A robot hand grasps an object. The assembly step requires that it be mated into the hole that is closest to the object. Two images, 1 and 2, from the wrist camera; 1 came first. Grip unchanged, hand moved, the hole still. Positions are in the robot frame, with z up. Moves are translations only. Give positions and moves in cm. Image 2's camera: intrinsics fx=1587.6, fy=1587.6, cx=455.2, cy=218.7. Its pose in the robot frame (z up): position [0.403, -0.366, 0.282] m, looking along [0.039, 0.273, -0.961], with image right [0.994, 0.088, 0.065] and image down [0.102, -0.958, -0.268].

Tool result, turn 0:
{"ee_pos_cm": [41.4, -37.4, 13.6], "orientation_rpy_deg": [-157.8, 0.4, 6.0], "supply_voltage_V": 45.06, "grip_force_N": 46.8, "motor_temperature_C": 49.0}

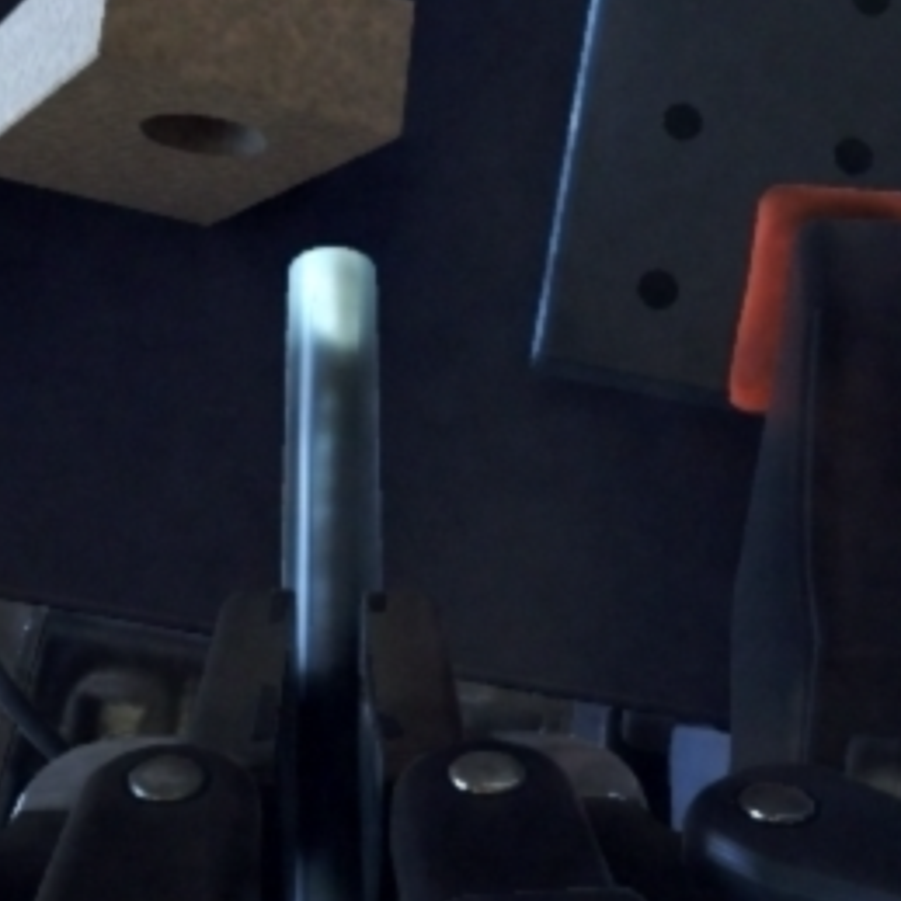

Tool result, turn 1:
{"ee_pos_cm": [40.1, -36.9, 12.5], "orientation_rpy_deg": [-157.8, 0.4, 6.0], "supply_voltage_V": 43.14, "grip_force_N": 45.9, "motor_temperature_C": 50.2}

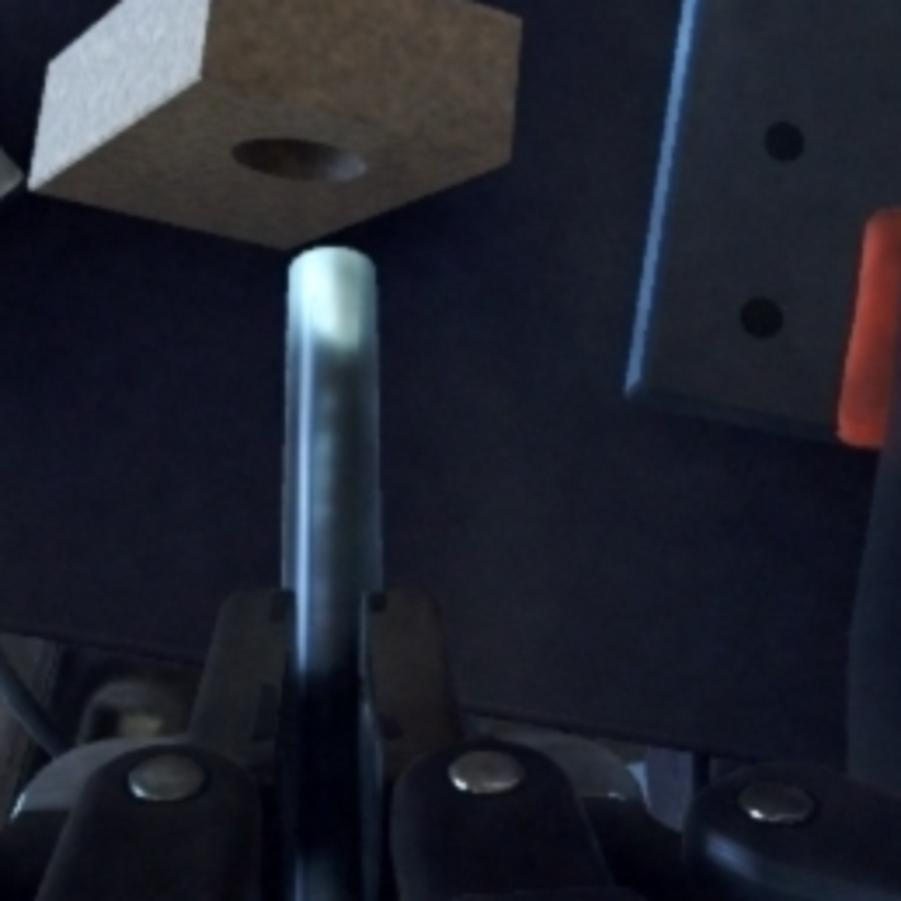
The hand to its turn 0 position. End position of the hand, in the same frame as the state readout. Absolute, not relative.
[41.4, -37.4, 13.6]
